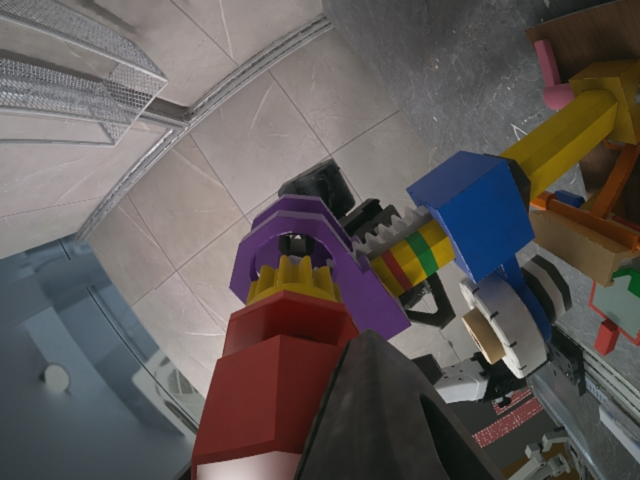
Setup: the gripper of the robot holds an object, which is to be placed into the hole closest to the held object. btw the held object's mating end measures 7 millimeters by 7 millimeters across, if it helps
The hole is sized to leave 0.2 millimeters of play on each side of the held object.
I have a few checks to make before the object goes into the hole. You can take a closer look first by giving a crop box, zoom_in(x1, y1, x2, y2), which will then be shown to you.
zoom_in(220, 220, 340, 340)
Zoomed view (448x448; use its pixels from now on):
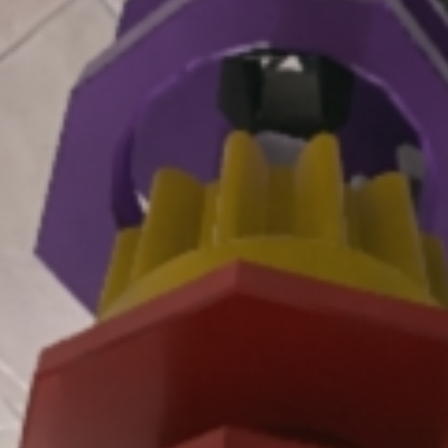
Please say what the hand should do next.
Turn the object 23° counterclockwise, as seen from its rear end. Then slide it straight in.
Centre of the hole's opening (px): (285, 90)
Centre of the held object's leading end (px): (282, 155)
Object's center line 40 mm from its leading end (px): (277, 409)
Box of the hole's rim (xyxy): [247, 54, 323, 124]
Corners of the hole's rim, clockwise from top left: (247, 61), (316, 54), (323, 118), (255, 124)
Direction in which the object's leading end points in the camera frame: [-0.06, -0.37, 0.93]
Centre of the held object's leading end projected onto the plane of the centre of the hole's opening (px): (288, 93)
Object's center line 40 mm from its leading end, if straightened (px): (258, 394)
